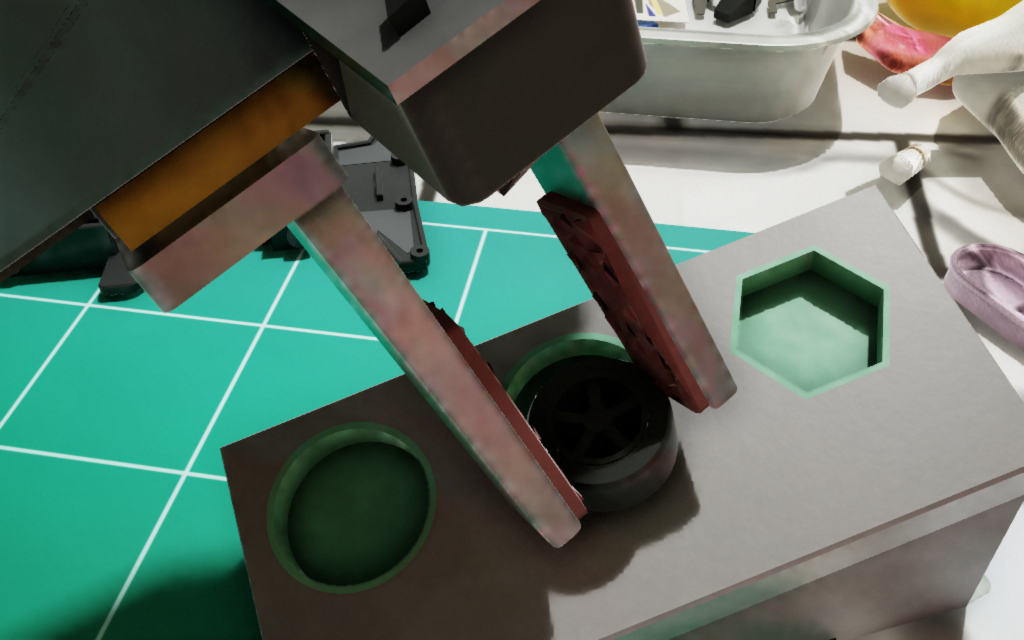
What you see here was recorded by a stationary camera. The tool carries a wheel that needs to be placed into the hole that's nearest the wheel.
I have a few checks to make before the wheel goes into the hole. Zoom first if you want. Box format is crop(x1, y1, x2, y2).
crop(370, 250, 760, 640)
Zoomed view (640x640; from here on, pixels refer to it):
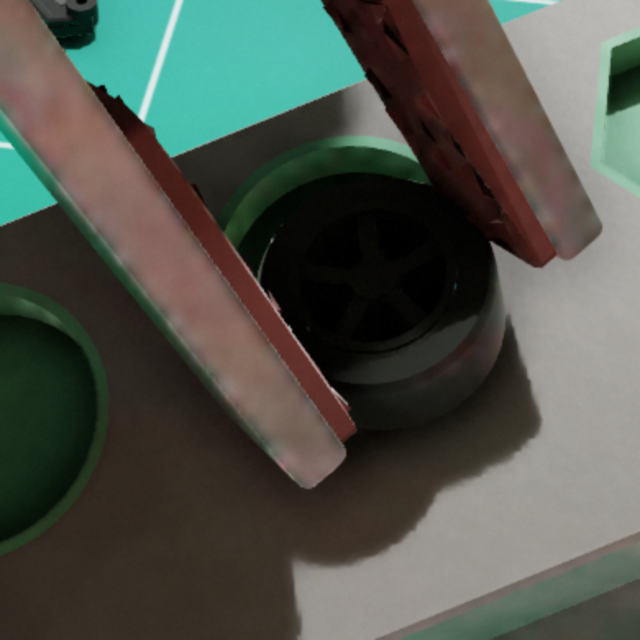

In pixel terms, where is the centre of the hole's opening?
[346, 264]

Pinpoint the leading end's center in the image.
[389, 324]

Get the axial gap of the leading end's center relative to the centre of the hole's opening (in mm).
3 mm

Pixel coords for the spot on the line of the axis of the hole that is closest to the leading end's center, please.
[343, 254]

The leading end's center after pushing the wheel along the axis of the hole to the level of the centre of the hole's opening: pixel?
[391, 334]

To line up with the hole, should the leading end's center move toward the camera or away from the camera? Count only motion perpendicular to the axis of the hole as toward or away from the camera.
Away

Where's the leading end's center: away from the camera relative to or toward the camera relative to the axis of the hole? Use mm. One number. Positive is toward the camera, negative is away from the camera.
+9

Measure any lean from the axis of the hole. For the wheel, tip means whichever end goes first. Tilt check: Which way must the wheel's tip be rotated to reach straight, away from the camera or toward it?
The tip must be rotated 6° away from the camera.

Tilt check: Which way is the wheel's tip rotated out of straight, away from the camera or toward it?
The tip is rotated 6° toward the camera.

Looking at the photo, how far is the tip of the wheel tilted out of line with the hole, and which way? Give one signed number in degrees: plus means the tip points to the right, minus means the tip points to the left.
2°

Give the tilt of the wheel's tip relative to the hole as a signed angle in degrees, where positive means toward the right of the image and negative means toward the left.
+2°
